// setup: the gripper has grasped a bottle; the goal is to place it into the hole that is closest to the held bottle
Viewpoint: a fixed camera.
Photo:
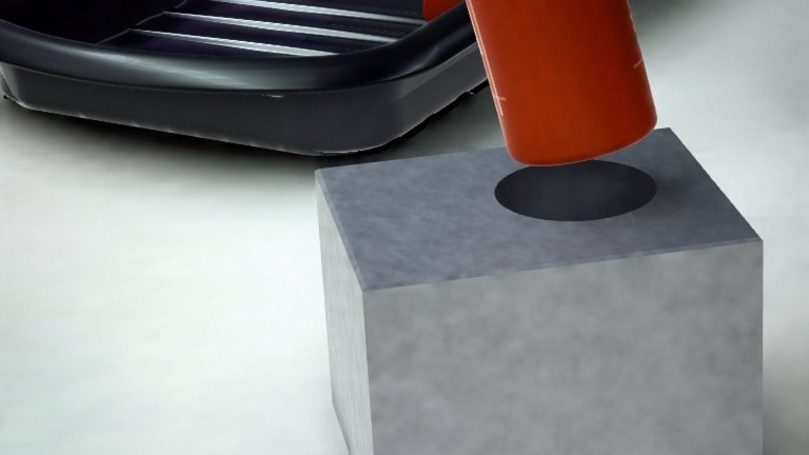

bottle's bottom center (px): (586, 144)
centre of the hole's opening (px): (575, 189)
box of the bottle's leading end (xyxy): [513, 117, 659, 172]
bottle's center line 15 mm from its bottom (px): (565, 67)
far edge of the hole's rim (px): (574, 159)
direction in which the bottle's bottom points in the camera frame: [0.27, 0.92, 0.28]
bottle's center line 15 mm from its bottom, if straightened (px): (584, 67)
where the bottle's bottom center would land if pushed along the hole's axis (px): (587, 190)

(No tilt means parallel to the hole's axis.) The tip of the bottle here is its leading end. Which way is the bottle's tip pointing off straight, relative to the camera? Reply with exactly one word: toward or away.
toward

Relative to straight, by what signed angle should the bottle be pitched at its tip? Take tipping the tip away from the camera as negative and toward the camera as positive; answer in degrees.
-5°

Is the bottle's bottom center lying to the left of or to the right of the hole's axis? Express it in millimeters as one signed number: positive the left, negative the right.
-2.2

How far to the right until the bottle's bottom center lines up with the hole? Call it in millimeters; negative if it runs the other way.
-2.2
